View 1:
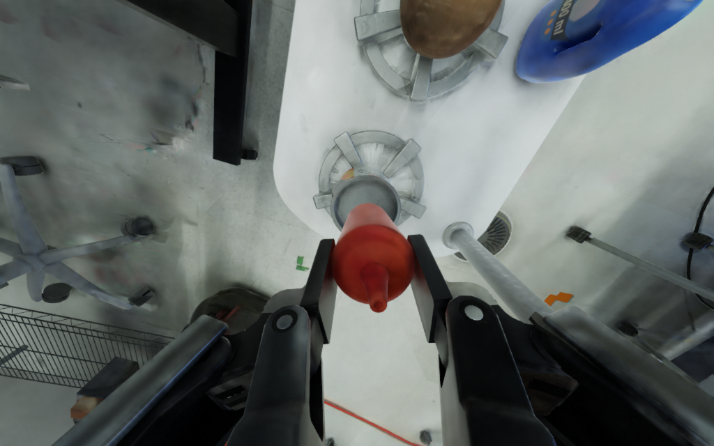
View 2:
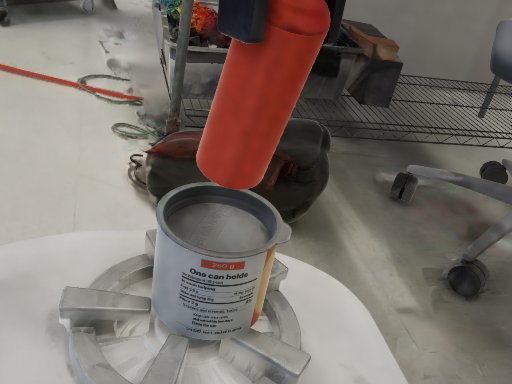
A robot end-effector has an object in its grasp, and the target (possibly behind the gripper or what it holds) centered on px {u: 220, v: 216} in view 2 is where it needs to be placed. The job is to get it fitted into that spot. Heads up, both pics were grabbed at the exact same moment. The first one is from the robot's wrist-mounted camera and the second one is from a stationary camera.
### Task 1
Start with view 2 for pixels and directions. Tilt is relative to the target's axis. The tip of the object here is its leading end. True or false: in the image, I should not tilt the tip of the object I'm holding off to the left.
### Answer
True

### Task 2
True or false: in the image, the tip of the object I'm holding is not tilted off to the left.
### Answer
False

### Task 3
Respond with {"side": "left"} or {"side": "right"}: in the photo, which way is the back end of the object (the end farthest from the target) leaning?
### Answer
{"side": "right"}

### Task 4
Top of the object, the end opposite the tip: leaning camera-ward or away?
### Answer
Camera-ward

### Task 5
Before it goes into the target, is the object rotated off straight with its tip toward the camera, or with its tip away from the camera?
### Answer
It's rotated with its tip away from the camera.

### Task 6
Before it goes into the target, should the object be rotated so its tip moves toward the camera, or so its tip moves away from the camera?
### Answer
It should be rotated so its tip moves toward the camera.
